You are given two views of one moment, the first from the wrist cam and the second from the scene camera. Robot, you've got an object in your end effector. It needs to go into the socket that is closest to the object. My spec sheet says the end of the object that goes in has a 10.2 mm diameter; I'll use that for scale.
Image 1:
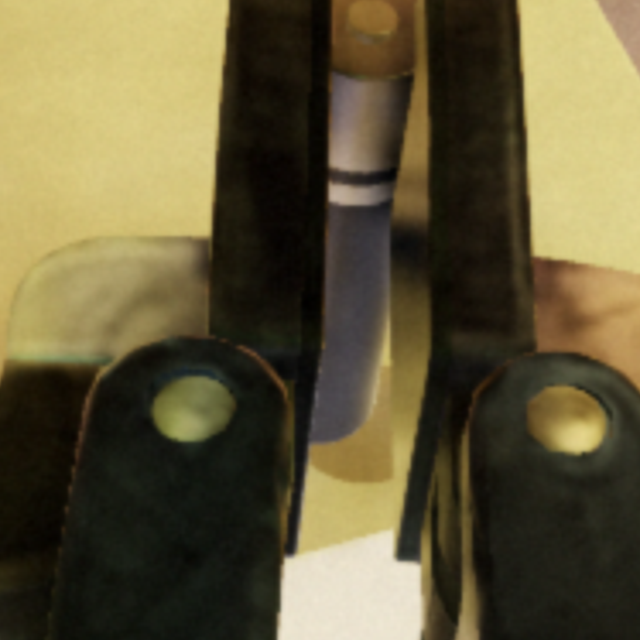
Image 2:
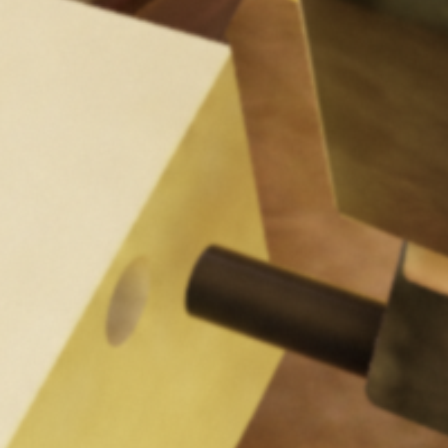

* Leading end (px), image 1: (312, 397)
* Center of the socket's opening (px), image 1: (359, 420)
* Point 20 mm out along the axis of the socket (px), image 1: (391, 278)
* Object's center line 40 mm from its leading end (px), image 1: (365, 59)
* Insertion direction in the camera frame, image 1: [-0.17, 0.67, 0.72]
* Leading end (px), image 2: (199, 278)
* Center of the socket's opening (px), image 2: (128, 301)
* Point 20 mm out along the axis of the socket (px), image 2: (266, 348)
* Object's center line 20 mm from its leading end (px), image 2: (340, 328)
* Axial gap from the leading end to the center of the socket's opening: 8 mm
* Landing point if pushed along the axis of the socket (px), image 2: (146, 261)
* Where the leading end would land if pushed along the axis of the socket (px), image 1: (301, 450)
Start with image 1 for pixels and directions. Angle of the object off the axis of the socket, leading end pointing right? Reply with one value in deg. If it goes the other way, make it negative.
1.5
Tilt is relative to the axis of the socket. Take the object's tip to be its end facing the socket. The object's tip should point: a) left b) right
a
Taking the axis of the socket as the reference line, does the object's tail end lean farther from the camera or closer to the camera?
Farther
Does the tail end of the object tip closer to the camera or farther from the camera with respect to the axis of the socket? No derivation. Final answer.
Farther
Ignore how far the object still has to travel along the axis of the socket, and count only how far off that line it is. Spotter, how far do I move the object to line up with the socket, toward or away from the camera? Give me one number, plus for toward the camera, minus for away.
-4 mm
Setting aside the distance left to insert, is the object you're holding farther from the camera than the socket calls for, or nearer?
Nearer
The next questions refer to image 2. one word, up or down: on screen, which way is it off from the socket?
up
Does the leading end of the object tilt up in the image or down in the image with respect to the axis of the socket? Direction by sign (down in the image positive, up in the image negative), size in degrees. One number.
-0.7
